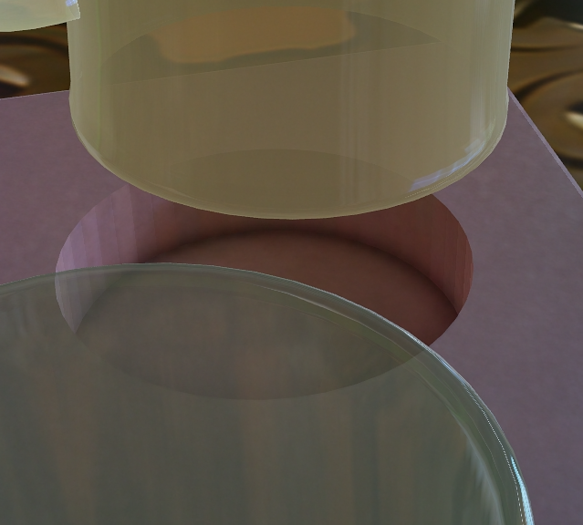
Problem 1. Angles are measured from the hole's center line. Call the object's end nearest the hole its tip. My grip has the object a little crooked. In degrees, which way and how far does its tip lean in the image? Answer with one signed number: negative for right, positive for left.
2°

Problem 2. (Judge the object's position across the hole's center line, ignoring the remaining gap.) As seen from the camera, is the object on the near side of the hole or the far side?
far

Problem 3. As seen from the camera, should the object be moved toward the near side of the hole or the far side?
near

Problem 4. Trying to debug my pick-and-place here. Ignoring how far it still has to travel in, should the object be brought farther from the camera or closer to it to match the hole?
Closer

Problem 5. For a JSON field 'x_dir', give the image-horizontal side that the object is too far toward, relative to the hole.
right
